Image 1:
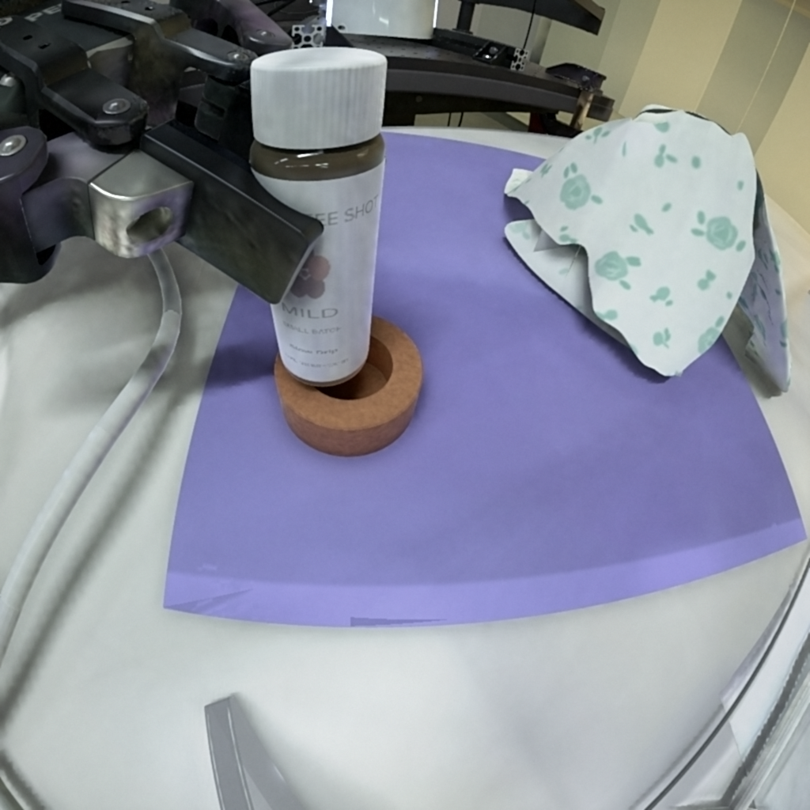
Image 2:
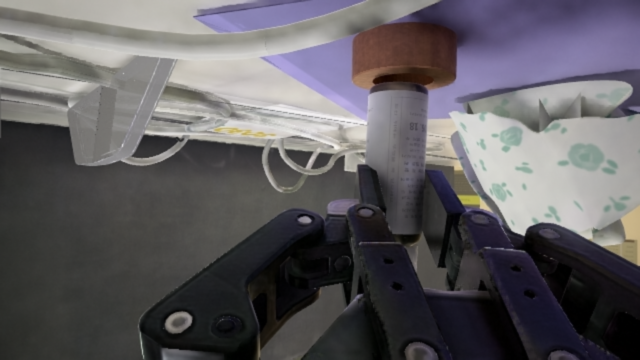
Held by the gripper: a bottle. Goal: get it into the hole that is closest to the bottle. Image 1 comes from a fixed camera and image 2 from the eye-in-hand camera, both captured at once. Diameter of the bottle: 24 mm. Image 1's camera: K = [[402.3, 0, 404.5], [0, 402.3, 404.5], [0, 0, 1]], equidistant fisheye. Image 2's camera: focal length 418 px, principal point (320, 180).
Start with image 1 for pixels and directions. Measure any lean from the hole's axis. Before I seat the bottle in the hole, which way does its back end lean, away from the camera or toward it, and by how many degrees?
Toward the camera, by 2 degrees.

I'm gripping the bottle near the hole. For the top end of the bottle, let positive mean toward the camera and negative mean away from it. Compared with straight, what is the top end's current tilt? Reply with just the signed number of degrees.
2

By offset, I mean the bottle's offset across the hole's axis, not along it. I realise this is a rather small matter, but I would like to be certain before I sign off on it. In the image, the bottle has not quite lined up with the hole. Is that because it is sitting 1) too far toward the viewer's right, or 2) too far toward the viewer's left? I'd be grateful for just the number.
2

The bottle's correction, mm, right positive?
6.7 mm
